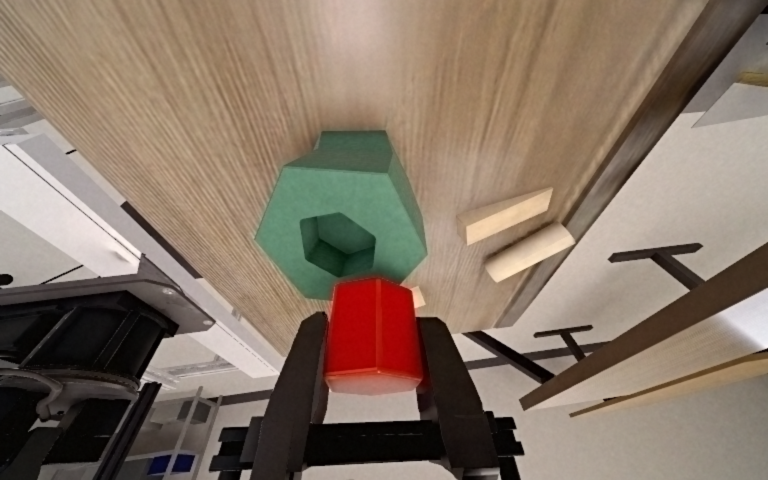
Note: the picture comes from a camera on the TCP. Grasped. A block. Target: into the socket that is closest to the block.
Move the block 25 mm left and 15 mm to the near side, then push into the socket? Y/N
No. Tilt the block's tail end 11° left and 14° to the near side, pivoting on its leading end. Then make that move, and guide it straight in.
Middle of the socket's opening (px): [338, 247]
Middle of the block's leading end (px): [374, 297]
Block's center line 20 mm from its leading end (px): [374, 336]
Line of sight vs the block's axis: 60°
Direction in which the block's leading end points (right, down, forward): [-0.03, -0.73, 0.69]
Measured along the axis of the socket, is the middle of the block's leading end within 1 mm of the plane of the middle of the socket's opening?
No
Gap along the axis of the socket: 13 mm
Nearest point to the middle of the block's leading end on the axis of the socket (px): [332, 261]
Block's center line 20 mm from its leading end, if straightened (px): [368, 329]
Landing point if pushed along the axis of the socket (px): [377, 281]
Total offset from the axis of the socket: 29 mm
